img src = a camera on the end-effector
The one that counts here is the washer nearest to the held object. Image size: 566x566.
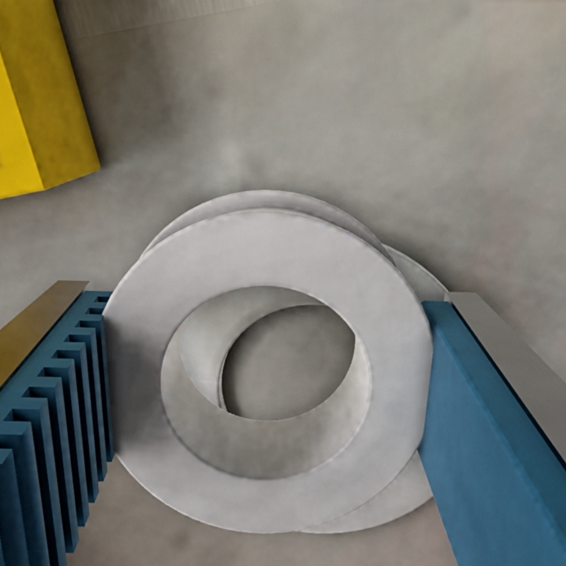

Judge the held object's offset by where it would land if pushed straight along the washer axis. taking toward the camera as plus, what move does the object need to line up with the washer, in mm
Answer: -14.0 mm

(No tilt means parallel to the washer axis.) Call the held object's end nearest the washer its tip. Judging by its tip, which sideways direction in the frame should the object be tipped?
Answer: Right

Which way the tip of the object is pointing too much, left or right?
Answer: It points too much to the left.

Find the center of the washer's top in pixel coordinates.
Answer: [314, 398]

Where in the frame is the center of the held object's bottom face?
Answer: [267, 340]

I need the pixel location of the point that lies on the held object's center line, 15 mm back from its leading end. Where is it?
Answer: [265, 386]

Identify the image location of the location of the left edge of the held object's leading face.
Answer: [120, 313]

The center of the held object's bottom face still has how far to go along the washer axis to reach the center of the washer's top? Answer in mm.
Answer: 17.9 mm

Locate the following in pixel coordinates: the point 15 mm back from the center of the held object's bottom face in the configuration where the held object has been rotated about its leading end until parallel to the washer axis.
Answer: [251, 386]

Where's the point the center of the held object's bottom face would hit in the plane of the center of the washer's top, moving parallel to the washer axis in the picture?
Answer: [280, 301]
